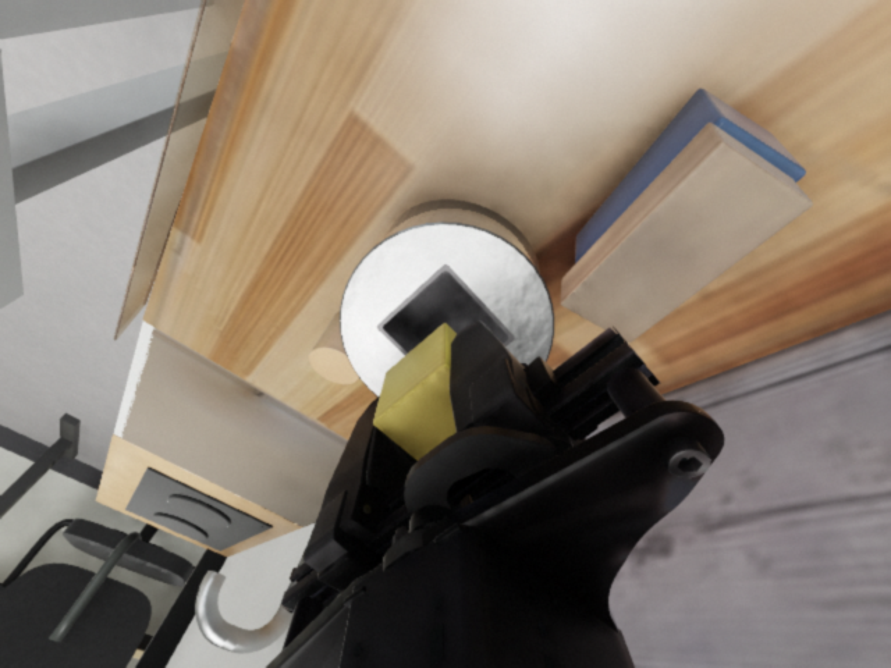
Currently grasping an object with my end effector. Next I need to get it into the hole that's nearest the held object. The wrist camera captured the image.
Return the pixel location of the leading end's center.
[444, 375]

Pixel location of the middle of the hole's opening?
[445, 332]

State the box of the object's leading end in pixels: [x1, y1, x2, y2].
[384, 320, 503, 424]

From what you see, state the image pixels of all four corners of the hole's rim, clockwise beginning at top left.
[381, 327], [445, 269], [510, 337], [445, 388]

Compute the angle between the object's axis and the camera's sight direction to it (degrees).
30

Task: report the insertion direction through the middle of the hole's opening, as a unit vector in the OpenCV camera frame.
[0.06, -0.39, 0.92]

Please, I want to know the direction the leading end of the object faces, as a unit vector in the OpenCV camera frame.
[0.00, -0.41, 0.91]

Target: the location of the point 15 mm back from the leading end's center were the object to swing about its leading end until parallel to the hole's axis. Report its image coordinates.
[441, 399]

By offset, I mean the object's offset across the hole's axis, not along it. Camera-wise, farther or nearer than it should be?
Farther

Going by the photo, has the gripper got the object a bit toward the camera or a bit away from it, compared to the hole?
A bit away from the camera, 12.8 mm.

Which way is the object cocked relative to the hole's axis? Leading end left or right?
left

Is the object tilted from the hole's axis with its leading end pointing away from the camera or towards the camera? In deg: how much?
1° towards

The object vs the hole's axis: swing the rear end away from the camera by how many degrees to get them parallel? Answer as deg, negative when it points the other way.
-1

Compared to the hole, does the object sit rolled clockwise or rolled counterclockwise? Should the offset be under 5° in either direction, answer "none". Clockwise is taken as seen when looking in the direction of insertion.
none

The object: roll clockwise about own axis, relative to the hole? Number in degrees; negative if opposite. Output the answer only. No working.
0

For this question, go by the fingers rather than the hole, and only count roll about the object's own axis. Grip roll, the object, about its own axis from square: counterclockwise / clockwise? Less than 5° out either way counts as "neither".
neither
